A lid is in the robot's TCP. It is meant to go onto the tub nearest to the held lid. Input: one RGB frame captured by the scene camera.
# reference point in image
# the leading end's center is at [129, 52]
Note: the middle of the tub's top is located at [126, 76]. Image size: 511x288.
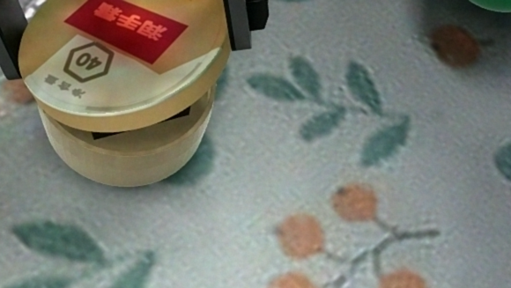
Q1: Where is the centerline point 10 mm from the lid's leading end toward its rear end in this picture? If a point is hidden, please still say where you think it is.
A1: [121, 30]

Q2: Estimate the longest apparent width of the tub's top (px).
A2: 182 px

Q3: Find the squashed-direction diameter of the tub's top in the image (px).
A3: 150 px

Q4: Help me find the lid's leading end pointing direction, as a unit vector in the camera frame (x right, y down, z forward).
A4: [0.18, 0.50, 0.85]

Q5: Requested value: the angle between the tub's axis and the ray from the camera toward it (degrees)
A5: 36 degrees

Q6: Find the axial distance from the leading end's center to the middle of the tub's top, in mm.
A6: 13 mm

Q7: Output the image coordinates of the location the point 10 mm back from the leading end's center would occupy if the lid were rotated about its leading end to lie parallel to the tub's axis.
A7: [129, 33]

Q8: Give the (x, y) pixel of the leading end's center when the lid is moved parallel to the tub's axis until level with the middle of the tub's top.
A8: [128, 75]

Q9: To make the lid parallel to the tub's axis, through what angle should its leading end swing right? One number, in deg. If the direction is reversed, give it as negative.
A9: -17

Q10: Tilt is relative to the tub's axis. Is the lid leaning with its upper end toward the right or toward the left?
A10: Its upper end is leaning toward the left.

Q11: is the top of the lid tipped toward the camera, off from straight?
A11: no
